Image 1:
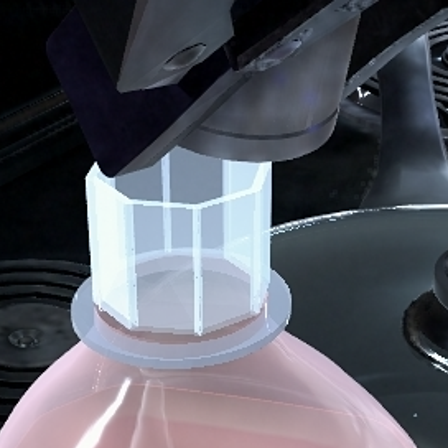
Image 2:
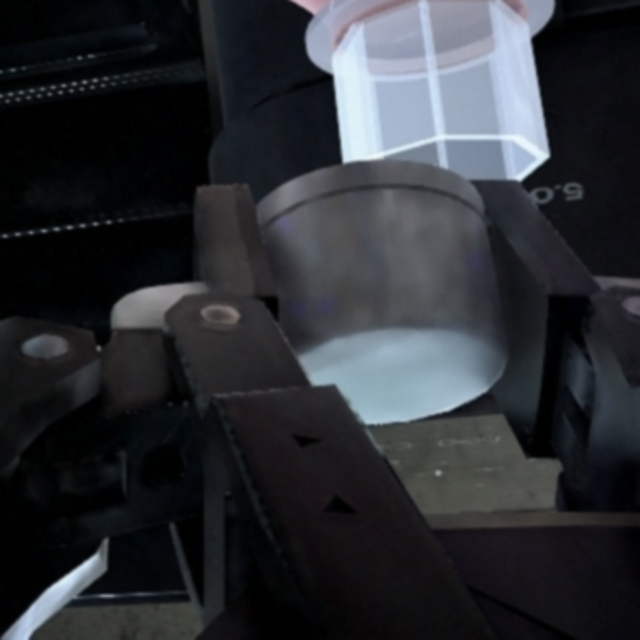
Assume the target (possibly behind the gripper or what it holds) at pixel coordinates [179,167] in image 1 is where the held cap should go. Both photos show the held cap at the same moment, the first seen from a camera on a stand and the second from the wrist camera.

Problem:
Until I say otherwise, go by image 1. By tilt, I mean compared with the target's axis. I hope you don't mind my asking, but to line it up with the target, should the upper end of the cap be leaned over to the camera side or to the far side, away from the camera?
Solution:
Far side
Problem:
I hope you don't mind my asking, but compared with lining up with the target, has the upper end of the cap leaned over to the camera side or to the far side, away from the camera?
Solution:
Camera side
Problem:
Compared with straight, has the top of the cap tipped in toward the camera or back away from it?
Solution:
It has tipped 10 degrees in toward the camera.
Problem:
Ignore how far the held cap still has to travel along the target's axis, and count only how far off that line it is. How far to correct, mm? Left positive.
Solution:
7.2 mm
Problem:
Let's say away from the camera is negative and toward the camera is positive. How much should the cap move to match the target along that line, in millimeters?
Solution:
+9.3 mm
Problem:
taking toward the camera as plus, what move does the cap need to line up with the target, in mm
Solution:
+9.3 mm
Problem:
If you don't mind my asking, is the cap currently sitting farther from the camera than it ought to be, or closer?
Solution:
farther
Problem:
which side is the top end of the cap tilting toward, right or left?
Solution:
right
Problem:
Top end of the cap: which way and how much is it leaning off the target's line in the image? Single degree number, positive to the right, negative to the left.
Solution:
10°
